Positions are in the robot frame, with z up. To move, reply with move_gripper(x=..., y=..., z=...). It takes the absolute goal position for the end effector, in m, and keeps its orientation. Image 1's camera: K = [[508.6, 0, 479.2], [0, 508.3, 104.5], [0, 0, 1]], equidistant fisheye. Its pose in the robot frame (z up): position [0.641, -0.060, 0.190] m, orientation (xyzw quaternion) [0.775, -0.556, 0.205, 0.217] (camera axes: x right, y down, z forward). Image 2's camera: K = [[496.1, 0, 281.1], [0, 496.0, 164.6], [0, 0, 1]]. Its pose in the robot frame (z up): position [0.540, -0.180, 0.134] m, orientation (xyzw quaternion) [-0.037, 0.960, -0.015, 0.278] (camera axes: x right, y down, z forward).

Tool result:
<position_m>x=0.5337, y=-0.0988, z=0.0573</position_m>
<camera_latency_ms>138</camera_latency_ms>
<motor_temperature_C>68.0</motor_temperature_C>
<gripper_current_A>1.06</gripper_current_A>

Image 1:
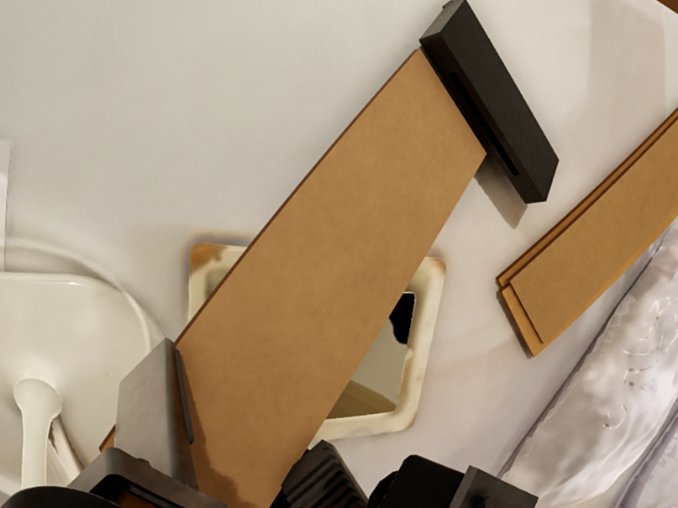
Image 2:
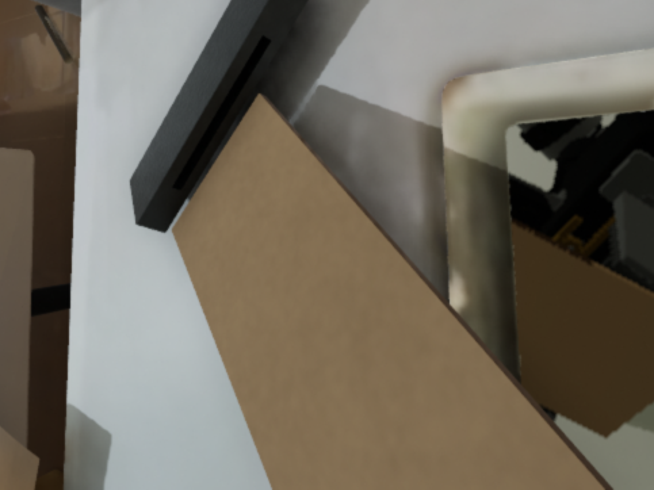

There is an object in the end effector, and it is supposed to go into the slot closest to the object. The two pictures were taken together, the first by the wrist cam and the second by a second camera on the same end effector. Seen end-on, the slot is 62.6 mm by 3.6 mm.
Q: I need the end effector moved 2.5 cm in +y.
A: move_gripper(x=0.5337, y=-0.0738, z=0.0573)
